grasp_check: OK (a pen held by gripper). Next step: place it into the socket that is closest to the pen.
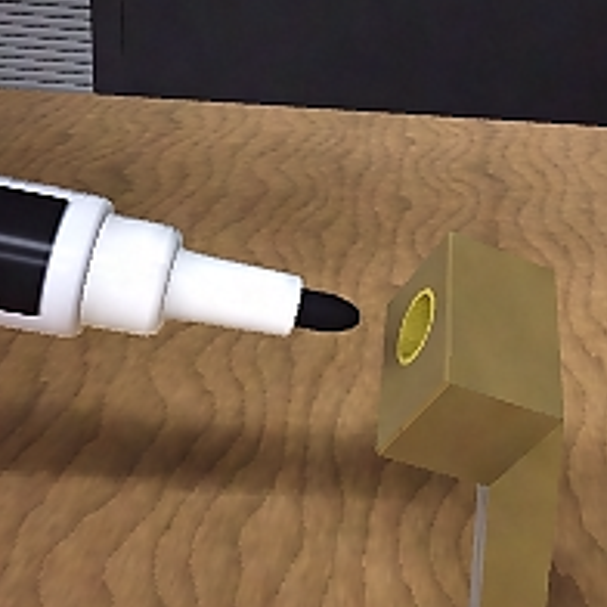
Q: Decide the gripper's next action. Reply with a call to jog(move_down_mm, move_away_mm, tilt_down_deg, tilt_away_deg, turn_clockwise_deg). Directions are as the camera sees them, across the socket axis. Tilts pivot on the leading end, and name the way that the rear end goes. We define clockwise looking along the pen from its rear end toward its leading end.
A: jog(-1.2, 2.5, -8, -12, 0)
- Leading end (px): (360,319)
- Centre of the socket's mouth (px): (415,326)
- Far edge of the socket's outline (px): (404,322)
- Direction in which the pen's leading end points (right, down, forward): [0.95, 0.22, 0.23]
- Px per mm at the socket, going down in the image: 9.0
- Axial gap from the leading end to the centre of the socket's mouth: 0.007 m
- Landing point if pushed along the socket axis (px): (419,339)
